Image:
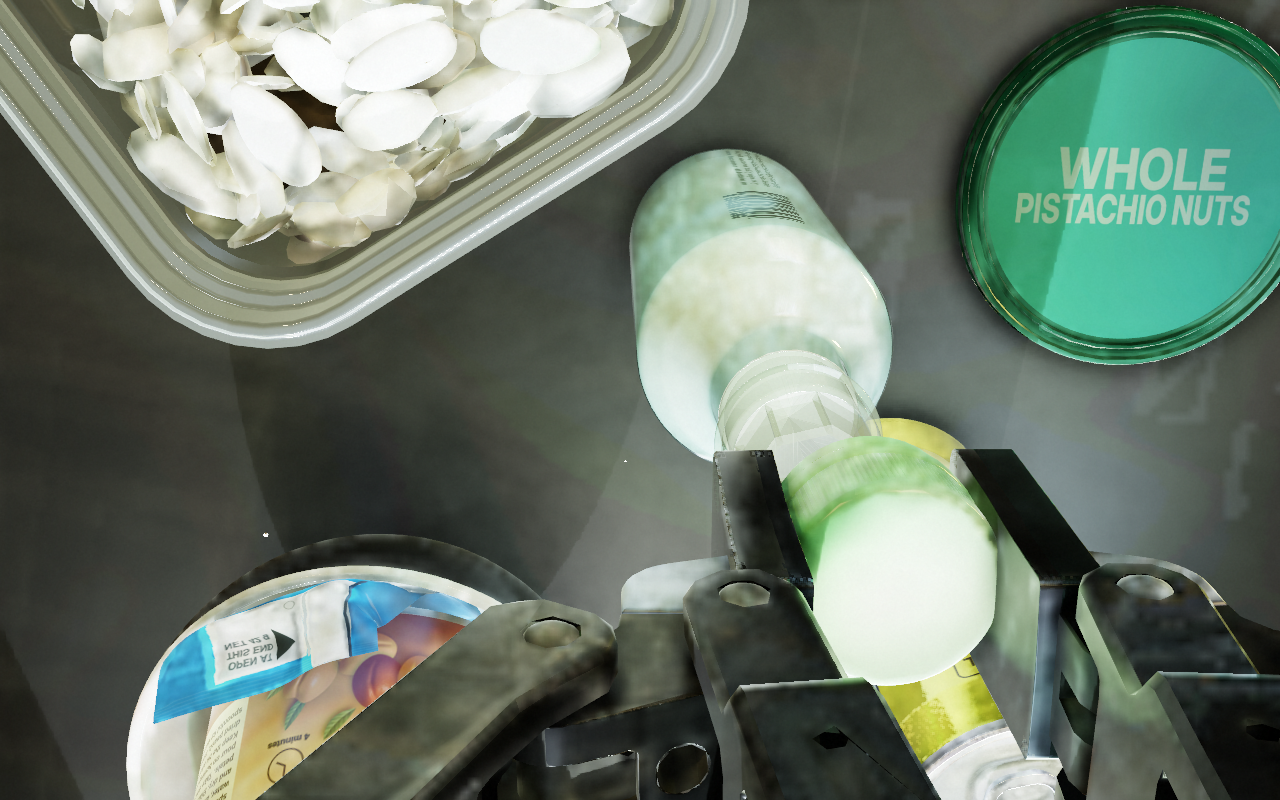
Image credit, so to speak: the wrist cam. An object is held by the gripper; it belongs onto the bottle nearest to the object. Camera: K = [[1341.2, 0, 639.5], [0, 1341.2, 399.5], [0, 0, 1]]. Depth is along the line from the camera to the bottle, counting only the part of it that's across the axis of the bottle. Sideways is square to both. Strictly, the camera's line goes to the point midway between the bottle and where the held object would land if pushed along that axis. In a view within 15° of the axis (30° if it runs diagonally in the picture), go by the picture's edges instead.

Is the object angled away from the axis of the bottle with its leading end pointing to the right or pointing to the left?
left
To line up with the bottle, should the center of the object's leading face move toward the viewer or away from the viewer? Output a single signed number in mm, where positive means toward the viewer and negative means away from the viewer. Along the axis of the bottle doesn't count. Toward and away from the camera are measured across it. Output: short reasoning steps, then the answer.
Leading end at (864, 531), bottle at (816, 493)
Gap along the axis ≈ 21.9 mm
Pushed straight on, it lands at (836, 464)
Its miss has a component of 19.6 px toward the viewer
Scale that way ≈ 6.52 px/mm
Offset = 19.6 / 6.52 = 3.0 mm
Answer: -3.0
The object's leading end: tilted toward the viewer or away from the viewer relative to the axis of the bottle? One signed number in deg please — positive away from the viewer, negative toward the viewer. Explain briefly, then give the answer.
If it were straight, the object would be seen about 27° from end-on
It's seen about 24° from end-on
Its rear end leans 27 - 24 = 3° toward the viewer, so its leading end points away from the viewer
Answer: +3
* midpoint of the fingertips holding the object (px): (857, 521)
